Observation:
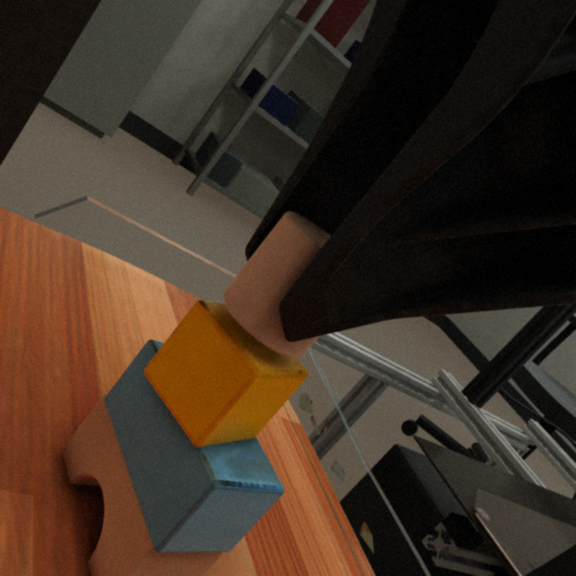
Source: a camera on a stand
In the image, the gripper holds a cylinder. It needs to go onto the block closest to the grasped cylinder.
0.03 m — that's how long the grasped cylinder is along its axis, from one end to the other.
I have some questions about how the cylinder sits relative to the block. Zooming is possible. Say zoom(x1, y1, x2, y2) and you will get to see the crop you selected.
zoom(170, 230, 380, 440)
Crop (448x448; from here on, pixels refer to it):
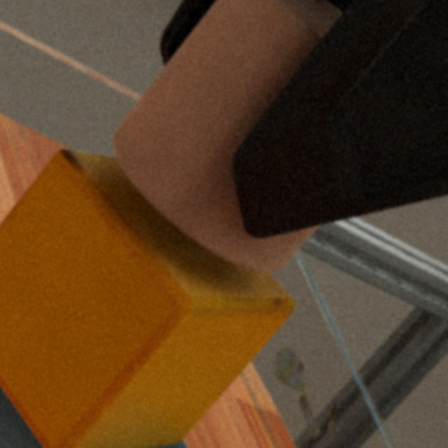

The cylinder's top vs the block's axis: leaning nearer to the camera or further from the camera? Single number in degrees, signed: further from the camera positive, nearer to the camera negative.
0

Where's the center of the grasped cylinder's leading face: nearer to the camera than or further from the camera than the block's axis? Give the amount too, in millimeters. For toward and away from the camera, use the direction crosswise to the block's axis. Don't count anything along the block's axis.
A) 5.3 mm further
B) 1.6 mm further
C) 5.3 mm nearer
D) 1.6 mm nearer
D

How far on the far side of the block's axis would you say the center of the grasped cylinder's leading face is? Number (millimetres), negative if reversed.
-1.6
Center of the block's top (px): [184, 226]
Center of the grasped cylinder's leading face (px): [197, 200]
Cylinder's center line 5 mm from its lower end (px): [220, 172]
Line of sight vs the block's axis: 70 degrees
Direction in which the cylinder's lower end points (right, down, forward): [-0.61, 0.75, 0.25]
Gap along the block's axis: 4.7 mm
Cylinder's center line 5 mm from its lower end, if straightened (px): [220, 173]
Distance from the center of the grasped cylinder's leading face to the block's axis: 1.8 mm
